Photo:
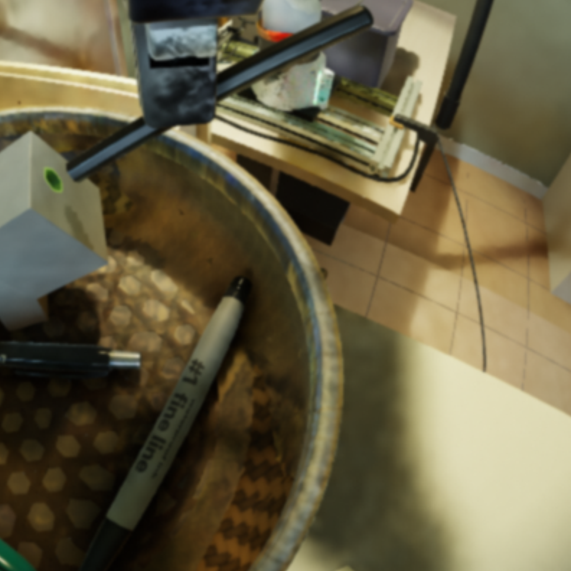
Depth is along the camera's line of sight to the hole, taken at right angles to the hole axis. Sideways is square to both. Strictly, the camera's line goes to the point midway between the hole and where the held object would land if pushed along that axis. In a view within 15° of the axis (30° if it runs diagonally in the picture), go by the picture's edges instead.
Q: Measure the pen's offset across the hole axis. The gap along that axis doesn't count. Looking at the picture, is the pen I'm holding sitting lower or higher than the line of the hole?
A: lower
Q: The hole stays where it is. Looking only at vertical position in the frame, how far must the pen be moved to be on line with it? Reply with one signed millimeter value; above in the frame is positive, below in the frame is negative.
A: +1.5 mm
